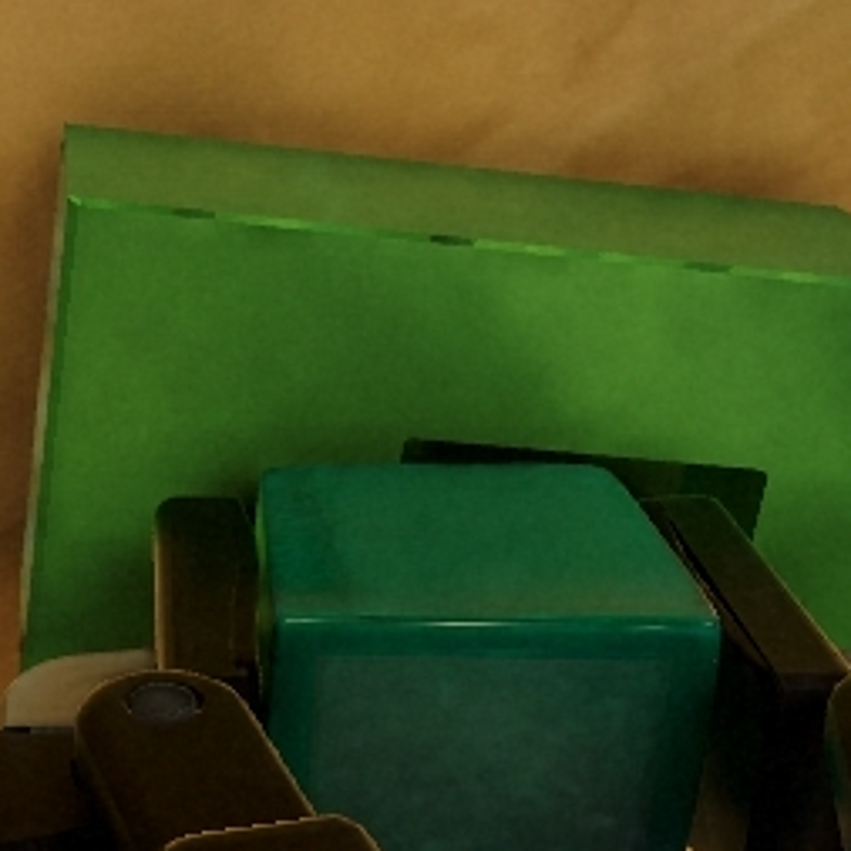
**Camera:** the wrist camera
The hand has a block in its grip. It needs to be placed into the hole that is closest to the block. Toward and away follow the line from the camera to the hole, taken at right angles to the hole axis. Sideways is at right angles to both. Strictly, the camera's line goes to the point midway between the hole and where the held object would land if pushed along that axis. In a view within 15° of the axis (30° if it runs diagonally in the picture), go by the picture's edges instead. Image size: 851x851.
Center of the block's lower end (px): (425, 585)
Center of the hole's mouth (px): (560, 585)
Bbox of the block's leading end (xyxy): [245, 457, 617, 705]
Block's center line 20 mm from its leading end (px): (458, 683)
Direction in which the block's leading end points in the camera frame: [0.00, -0.41, 0.91]
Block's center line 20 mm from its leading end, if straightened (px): (470, 682)
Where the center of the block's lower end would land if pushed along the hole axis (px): (420, 574)
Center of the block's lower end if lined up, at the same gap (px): (566, 596)
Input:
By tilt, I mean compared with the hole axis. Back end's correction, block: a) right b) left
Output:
a
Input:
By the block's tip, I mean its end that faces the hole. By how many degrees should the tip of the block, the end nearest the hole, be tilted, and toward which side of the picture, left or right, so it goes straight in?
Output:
2.6° to the left
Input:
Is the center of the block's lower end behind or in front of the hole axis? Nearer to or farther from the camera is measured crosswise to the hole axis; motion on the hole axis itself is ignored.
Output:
In front
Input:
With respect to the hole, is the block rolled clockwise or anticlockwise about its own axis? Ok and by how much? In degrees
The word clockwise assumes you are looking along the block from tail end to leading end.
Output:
6.0° anticlockwise
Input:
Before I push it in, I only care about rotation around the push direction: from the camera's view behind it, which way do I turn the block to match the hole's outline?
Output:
Clockwise
